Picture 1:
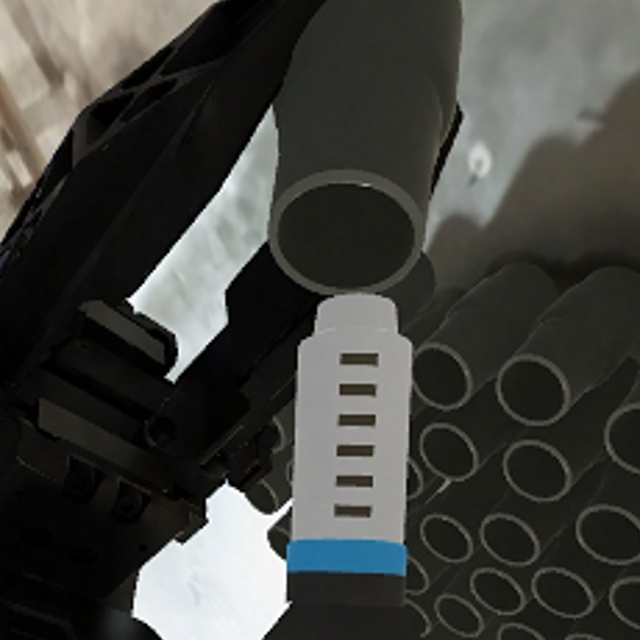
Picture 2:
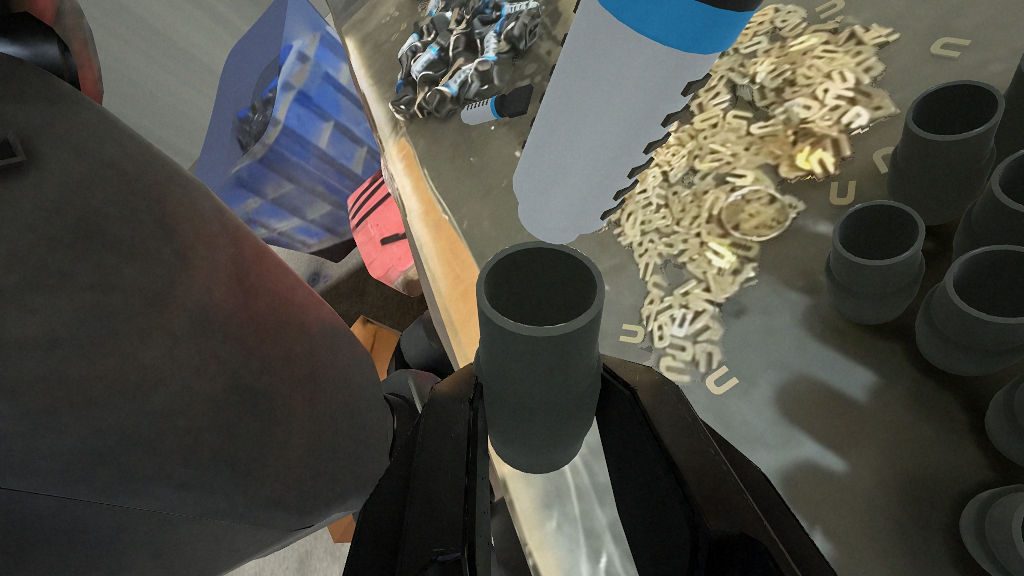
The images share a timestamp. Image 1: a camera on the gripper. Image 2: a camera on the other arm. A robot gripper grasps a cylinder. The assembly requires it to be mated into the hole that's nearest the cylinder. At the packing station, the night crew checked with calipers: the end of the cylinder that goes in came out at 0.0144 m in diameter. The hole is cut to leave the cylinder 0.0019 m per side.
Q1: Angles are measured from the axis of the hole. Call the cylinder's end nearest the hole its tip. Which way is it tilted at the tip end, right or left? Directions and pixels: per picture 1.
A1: left

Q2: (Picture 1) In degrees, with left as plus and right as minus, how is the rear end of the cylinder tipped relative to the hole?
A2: -5.1°

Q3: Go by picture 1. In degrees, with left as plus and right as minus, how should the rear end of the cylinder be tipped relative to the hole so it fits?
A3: +5.1°

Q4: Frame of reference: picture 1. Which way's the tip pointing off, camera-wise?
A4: Toward the camera.

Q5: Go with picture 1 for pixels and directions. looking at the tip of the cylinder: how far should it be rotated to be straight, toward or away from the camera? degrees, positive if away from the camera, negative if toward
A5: +20.2°

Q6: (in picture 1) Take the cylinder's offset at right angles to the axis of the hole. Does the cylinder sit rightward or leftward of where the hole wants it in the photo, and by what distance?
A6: Rightward, 2.7 mm

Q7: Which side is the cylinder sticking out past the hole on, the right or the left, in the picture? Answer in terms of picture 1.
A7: right

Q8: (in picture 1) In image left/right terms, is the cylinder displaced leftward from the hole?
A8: No
